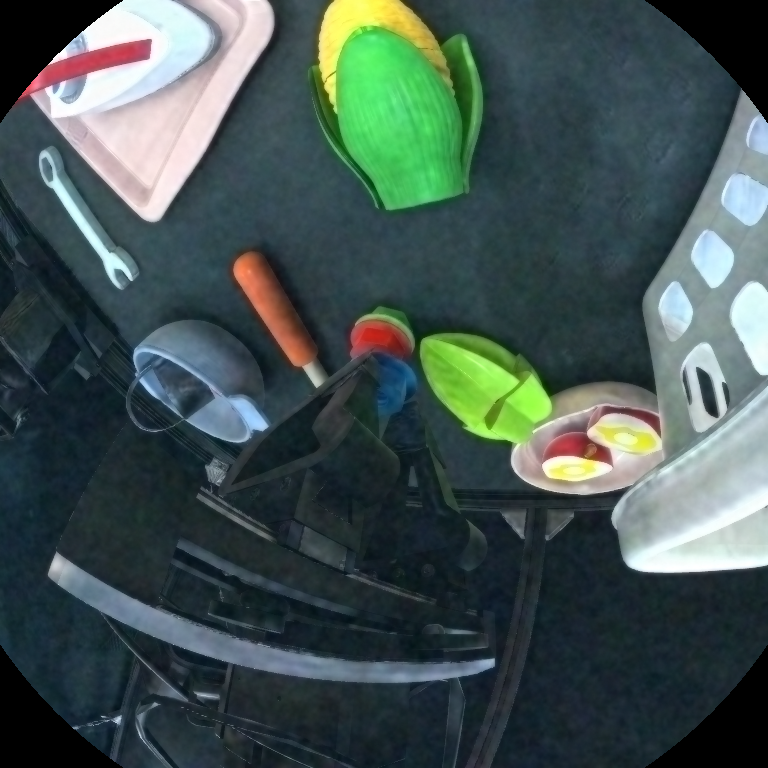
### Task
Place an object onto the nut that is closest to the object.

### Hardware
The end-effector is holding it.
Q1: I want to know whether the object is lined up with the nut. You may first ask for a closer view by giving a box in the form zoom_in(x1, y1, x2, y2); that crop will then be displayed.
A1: zoom_in(320, 300, 470, 450)
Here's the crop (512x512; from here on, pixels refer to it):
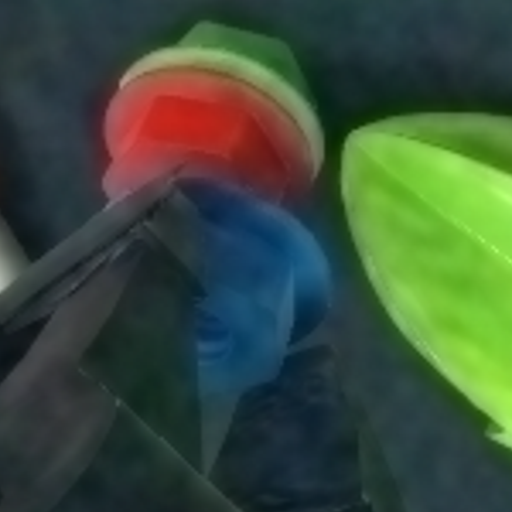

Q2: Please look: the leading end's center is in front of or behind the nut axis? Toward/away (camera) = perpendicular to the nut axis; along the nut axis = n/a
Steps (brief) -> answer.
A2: Leading end at (212, 264), nut at (185, 205)
Gap along the axis ≈ 13.0 mm
Pushed straight on, it lands at (237, 198)
Its miss has a component of 25.2 px toward the viewer
Scale that way ≈ 4.27 px/mm
Offset = 25.2 / 4.27 = 5.9 mm
Answer: in front

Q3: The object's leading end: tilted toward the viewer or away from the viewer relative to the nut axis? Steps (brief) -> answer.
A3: Leading end at (212, 264)
10 mm back along its center line: (193, 317)
If it were straight, that would be at (191, 320)
The difference has a component of 3.0 px toward the viewer
At about 4.12 px/mm, that's 3.0 / 4.12 = 0.7 mm
Its back end leans asin(0.7 / 10) = 4° that way, so its leading end points away from the viewer
Answer: away

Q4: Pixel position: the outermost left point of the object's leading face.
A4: (97, 221)

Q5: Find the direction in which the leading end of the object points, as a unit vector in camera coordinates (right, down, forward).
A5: [0.25, -0.73, 0.64]

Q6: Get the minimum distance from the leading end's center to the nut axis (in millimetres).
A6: 9.0
